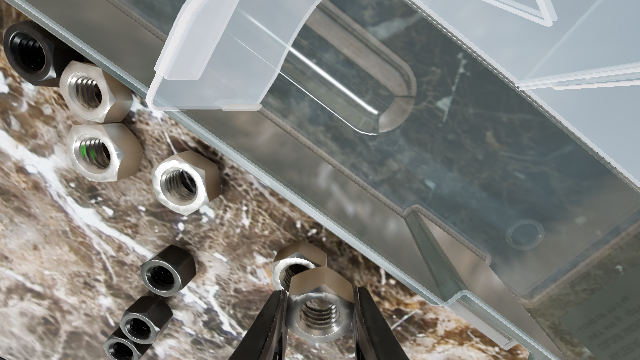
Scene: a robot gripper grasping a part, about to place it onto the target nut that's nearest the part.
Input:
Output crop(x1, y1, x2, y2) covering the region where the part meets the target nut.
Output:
crop(220, 160, 420, 360)
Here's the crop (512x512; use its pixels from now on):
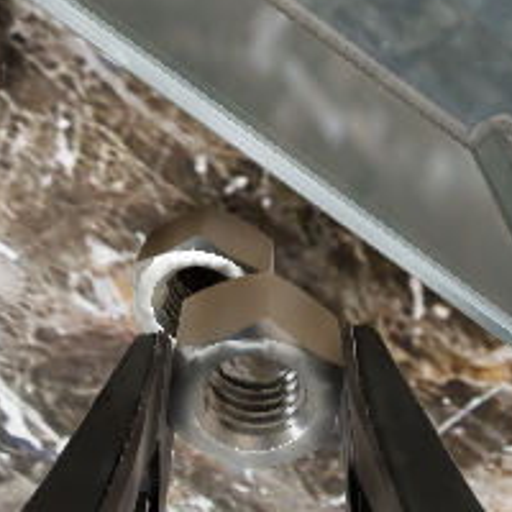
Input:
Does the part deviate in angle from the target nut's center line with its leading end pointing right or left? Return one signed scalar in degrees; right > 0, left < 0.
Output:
-5.6
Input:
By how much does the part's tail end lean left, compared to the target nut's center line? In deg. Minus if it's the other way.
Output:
-5.6
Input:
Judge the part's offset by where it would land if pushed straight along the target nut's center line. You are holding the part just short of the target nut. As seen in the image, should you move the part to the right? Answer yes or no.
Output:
No
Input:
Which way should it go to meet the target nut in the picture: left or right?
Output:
Left
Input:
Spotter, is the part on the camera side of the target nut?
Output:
Yes
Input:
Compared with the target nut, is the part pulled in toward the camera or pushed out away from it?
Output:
Pulled in
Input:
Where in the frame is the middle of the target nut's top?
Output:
[199, 307]
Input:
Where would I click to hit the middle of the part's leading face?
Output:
[255, 338]
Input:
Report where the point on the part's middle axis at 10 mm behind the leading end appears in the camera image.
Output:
[253, 390]
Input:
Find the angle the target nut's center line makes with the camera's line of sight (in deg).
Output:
40.2 degrees
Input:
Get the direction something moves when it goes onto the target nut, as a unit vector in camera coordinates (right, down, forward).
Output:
[0.11, -0.28, 0.95]
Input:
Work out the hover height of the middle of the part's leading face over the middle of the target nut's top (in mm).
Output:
8 mm
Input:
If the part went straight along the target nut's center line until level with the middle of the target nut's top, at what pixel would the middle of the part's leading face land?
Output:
[260, 304]
